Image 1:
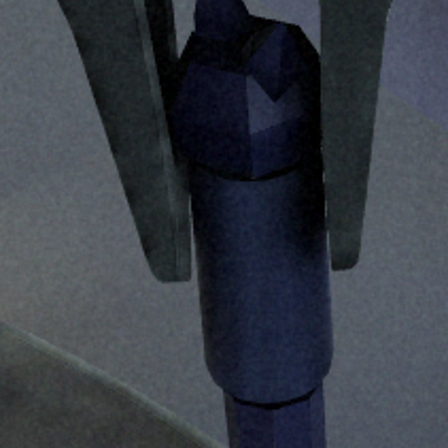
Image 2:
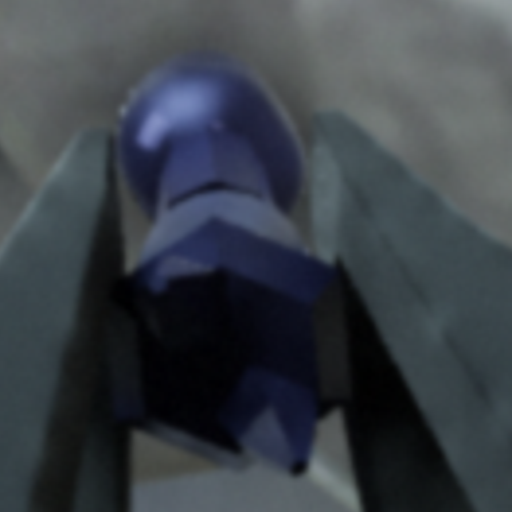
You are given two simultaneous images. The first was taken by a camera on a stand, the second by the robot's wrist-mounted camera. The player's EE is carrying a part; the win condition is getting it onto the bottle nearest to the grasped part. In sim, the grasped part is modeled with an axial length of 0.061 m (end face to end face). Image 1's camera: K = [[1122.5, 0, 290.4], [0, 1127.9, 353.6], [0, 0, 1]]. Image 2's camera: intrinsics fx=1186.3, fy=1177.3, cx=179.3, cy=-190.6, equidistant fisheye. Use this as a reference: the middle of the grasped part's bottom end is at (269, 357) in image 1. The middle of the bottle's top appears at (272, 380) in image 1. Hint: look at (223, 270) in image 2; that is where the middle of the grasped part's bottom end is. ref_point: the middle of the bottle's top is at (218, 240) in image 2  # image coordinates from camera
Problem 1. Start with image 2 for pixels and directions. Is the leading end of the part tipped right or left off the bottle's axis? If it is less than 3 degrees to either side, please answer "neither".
neither
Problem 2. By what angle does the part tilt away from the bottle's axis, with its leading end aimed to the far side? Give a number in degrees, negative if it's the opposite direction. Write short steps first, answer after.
If it were straight, the part would be seen about 18° from end-on
It's seen about 8° from end-on
Its back end leans 18 - 8 = 10° to the near side, so its leading end points to the far side
Final answer: 10
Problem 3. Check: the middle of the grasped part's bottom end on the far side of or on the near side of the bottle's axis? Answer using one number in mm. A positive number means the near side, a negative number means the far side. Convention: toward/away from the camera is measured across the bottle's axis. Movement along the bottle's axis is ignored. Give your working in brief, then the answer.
Image 2: leading end at (223, 270), bottle at (218, 240)
Image 1: leading end at (269, 357), bottle at (272, 380)
Let g be the gap along the axis, d the offset away from image 2's camera, and s the offset to the right in image 2
s ≈ 0.4 mm
In image 2 it looks 3.8 mm out along the axis: 0.28 g + 0.96 d = 3.8
In image 1 it looks 3.7 mm out along the axis: 0.82 g + 0.58 d + 0.03 s = 3.7
Solving: g = 2.1 mm, d = 3.3 mm
Final answer: -3.3
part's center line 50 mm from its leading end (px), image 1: (248, 79)
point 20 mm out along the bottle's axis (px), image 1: (265, 270)
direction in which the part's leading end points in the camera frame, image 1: [0.04, 0.72, 0.69]
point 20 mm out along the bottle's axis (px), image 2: (221, 290)
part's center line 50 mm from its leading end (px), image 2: (227, 349)
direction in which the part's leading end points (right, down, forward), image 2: [0.03, 0.25, 0.97]
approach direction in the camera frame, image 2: [0.02, 0.08, 1.00]
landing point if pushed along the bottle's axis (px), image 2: (223, 265)
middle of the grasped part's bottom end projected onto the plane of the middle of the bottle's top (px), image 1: (270, 368)
